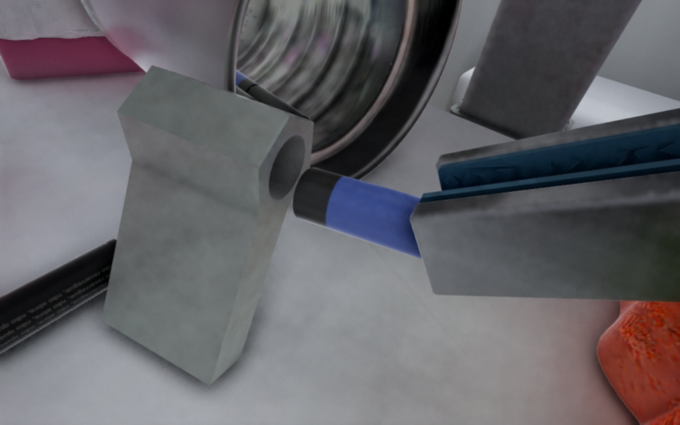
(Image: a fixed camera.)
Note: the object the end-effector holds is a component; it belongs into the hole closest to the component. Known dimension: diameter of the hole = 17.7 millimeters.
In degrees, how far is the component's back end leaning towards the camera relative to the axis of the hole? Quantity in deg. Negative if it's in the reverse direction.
3
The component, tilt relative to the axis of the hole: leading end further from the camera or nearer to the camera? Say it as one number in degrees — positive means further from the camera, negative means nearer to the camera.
3
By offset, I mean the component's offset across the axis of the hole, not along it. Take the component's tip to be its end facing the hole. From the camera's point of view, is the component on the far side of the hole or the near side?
The far side
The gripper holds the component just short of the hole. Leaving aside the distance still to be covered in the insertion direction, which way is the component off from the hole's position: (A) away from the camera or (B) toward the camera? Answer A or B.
A
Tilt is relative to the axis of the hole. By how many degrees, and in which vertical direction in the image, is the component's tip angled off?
5° down
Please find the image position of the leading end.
(300, 191)
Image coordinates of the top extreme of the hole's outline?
(301, 136)
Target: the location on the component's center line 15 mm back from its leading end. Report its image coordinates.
(352, 207)
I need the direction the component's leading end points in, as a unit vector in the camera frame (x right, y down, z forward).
[-0.91, -0.29, 0.28]
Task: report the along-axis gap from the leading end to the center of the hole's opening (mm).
4.0 mm
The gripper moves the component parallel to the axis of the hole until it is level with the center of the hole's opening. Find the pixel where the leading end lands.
(287, 185)
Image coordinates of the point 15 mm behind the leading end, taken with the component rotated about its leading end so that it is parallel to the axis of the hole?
(351, 212)
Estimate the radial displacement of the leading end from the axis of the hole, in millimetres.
5.9 mm
